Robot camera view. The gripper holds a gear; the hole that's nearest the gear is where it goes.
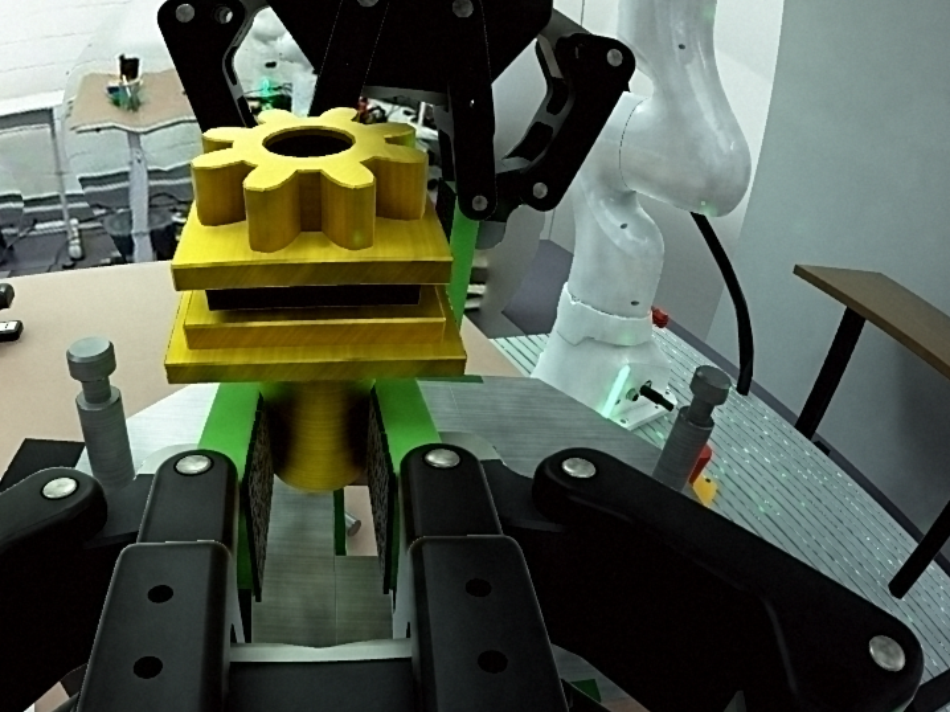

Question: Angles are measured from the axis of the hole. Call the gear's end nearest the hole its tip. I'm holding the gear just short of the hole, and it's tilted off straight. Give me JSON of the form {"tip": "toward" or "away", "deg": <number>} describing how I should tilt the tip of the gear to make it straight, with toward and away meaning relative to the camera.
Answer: {"tip": "toward", "deg": 12}

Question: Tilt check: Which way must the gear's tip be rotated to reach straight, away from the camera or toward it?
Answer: The tip must be rotated 12° toward the camera.

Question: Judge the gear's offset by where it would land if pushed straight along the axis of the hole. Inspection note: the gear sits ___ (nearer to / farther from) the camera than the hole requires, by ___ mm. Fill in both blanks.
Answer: Nearer to, 4.2 mm

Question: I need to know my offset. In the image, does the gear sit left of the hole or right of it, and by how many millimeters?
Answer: Left of it, 21.8 mm

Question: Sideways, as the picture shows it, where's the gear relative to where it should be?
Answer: Too far left

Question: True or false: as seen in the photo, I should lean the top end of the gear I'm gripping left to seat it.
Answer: False
